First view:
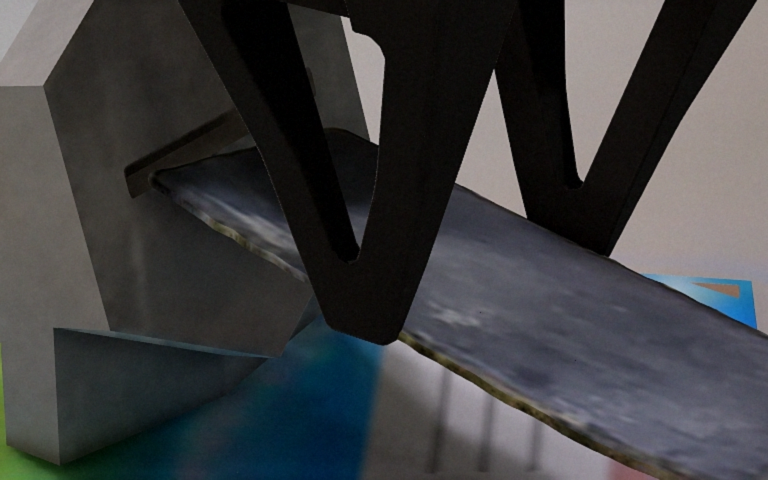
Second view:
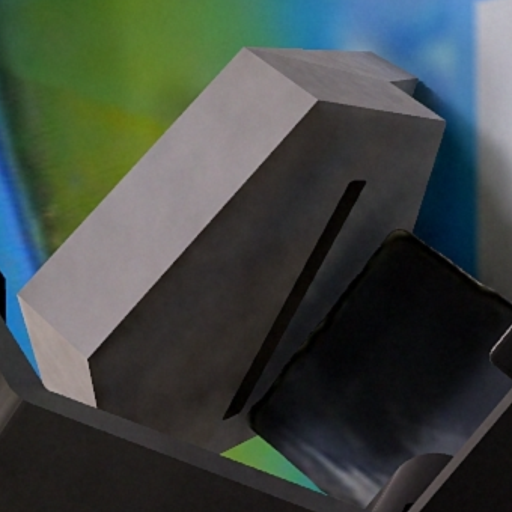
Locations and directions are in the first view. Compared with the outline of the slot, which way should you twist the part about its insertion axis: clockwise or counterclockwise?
Twist it counterclockwise.
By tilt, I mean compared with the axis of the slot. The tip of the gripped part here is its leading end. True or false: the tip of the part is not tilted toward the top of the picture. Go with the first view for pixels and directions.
False
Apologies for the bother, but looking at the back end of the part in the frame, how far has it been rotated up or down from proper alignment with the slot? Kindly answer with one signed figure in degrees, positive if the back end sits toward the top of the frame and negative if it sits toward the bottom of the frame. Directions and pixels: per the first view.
-21.5°
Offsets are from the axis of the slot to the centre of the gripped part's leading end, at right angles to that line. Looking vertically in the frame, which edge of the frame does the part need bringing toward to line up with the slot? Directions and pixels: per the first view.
The top edge
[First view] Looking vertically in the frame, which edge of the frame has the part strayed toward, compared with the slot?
The bottom edge
